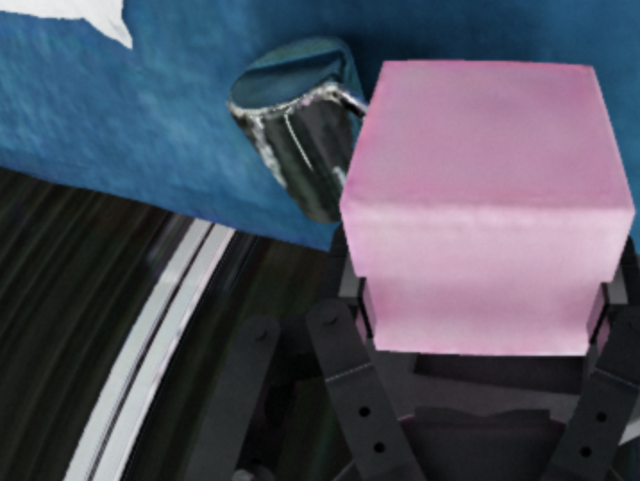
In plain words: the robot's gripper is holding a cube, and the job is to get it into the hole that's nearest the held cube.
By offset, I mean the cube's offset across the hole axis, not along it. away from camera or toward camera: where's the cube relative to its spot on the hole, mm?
toward camera, 4.3 mm
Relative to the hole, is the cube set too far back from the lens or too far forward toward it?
Too far forward toward the lens, 4.3 mm.
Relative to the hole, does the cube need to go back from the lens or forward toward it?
Back from the lens, 4.3 mm.
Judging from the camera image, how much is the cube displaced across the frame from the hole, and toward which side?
11.0 mm toward the left
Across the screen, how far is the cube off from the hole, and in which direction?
11.0 mm to the left
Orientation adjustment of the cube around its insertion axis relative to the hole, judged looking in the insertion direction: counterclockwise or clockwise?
clockwise
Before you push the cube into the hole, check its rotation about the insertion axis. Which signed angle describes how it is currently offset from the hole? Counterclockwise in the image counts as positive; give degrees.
+7°
